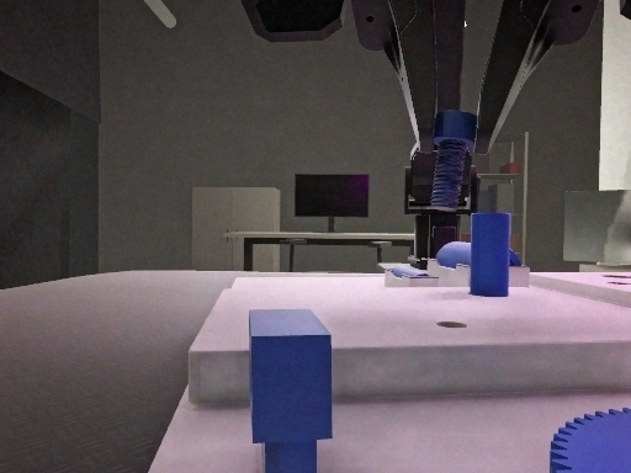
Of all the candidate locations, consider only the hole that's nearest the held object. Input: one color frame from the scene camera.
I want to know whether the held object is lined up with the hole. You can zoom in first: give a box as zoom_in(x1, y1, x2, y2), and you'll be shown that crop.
zoom_in(220, 70, 570, 420)
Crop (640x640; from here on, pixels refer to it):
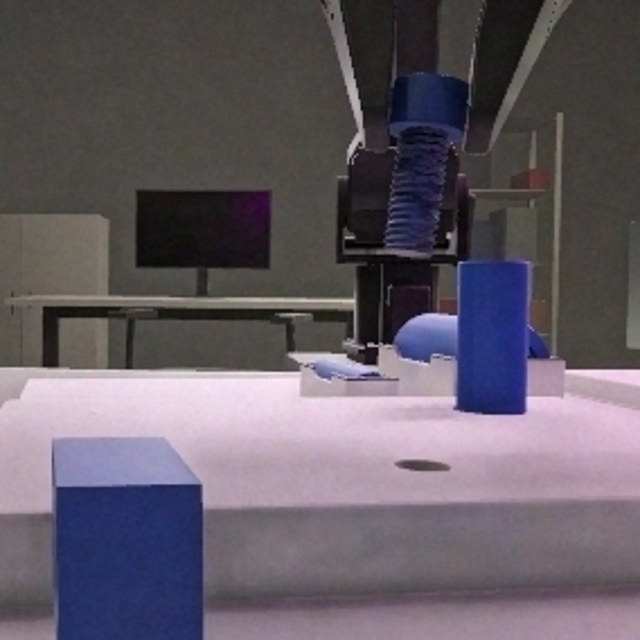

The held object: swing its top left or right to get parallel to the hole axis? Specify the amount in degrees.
left, 7°

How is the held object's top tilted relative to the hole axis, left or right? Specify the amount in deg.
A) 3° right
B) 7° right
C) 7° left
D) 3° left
B

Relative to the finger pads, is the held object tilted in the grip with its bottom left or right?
left

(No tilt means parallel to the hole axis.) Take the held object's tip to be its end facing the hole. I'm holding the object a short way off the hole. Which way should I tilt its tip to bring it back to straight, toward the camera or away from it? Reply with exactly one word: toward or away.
away

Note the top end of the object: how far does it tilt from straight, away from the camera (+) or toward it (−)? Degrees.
6°
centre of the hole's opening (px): x=422, y=465
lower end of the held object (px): x=408, y=253
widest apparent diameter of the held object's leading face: 52 px
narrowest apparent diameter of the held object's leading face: 7 px
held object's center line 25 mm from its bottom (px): x=430, y=105
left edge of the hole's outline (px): x=394, y=463
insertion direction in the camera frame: [-0.01, 1.00, 0.02]
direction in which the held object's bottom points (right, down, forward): [-0.16, 0.99, -0.04]
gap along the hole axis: 35 mm
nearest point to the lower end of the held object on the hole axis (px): x=426, y=253
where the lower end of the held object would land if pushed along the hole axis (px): x=404, y=465
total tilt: 9°
